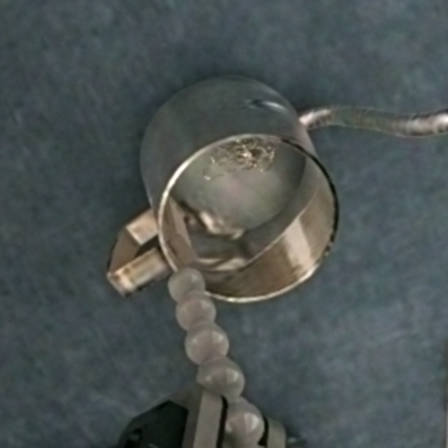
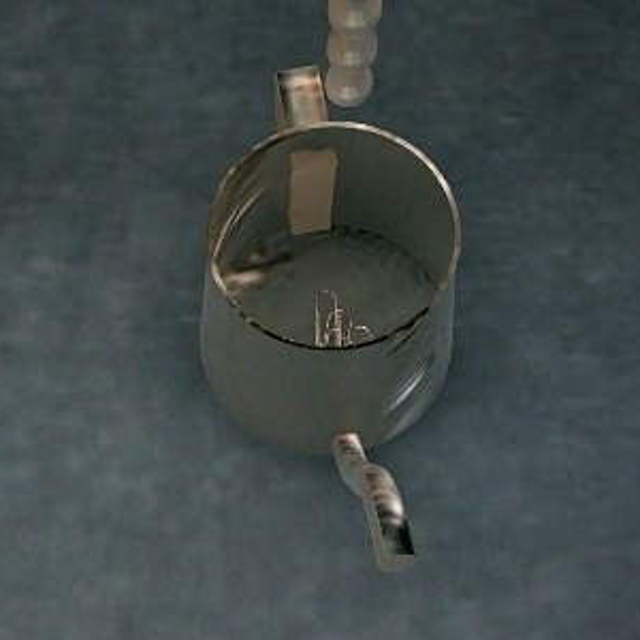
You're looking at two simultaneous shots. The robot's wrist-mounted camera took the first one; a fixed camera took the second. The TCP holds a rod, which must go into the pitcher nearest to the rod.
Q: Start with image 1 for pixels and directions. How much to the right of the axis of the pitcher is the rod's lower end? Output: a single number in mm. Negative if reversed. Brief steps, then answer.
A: Leading end at (185, 282), pitcher at (250, 222)
Gap along the axis ≈ 26.7 mm
Pushed straight in, it lands at (181, 244)
Its miss has a component of 72.5 px left
Scale that way ≈ 2.91 px/mm
Offset = 72.5 / 2.91 = 24.9 mm
So: -24.9

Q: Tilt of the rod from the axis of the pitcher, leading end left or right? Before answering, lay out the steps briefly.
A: Leading end at (185, 282)
50 mm back along its center line: (221, 380)
If it were straight, that would be at (199, 389)
The difference has a component of 23.7 px right
At about 4.3 px/mm, that's 23.7 / 4.3 = 5.5 mm
Its rear end leans asin(5.5 / 50) = 6° that way, so its leading end points left
So: Left

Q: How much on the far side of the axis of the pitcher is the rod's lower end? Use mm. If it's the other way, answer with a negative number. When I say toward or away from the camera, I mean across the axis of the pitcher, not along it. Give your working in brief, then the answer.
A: Image 1: leading end at (185, 282), pitcher at (250, 222)
Image 2: leading end at (348, 86), pitcher at (331, 232)
Let g be the gap along the axis, d the offset away from image 1's camera, and s the offset to the right in image 1
s ≈ -24.9 mm
In image 1 it looks 9.7 mm out along the axis: 0.43 g + 0.89 d + 0.13 s = 9.7
In image 2 it looks 1.6 mm across the axis (right is positive): -0.99 d - 0.13 s = 1.6
Solving: g = 26.7 mm, d = 1.7 mm
So: 1.7

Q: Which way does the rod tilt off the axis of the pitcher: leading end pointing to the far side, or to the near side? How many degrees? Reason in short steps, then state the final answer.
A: Leading end at (185, 282)
50 mm back along its center line: (221, 380)
If it were straight, that would be at (199, 389)
The difference has a component of 3.1 px to the near side
At about 3.3 px/mm, that's 3.1 / 3.3 = 0.9 mm
Its rear end leans asin(0.9 / 50) = 1° that way, so its leading end points to the far side
So: 1° to the far side

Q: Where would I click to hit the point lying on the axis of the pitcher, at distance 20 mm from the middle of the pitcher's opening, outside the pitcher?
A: (260, 248)

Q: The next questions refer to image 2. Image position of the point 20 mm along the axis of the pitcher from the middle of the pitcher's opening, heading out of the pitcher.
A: (333, 195)

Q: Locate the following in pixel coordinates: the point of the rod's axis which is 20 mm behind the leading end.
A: (352, 44)

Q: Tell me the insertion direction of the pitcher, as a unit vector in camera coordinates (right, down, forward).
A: [0.13, 0.29, 0.95]

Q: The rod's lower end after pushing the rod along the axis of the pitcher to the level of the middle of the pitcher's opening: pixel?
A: (343, 145)
